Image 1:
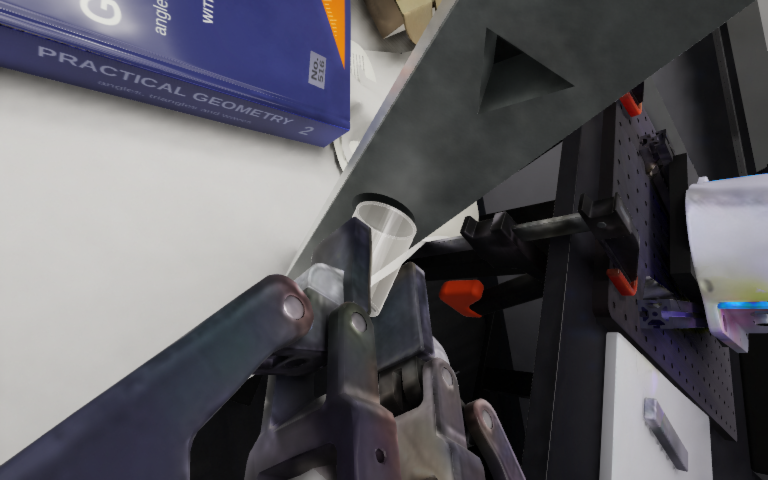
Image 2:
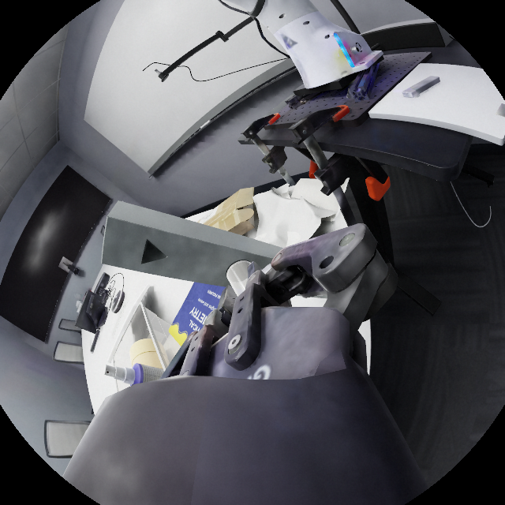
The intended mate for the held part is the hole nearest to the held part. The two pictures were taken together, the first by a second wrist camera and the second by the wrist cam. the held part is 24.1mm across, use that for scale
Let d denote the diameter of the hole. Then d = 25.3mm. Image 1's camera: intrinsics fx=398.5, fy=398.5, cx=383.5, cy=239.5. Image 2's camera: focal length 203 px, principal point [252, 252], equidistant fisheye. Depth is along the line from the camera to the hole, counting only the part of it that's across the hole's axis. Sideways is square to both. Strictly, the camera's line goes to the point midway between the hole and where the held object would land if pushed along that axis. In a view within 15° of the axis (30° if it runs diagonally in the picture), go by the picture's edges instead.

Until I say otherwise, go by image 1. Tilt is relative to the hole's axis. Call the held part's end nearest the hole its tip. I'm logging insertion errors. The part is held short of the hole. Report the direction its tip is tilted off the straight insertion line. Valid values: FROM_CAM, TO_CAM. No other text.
TO_CAM
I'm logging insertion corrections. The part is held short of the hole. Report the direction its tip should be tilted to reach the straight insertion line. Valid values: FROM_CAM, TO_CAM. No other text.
FROM_CAM
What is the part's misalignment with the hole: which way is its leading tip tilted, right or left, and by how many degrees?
Right, 3 degrees
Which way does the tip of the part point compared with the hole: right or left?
Right
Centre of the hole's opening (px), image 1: [383, 213]
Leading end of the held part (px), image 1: [386, 220]
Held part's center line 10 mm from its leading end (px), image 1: [376, 242]
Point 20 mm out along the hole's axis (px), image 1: [365, 259]
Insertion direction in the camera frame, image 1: [0.32, -0.84, 0.44]
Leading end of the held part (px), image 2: [240, 272]
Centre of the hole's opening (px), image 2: [239, 271]
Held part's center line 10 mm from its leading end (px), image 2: [244, 279]
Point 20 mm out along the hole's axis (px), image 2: [248, 286]
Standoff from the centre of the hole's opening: 2.9 mm
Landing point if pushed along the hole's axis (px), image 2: [239, 270]
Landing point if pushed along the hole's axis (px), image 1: [388, 214]
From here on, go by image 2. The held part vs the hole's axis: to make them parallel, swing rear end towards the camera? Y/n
Yes
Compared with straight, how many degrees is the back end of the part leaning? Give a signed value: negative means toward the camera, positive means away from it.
+4°
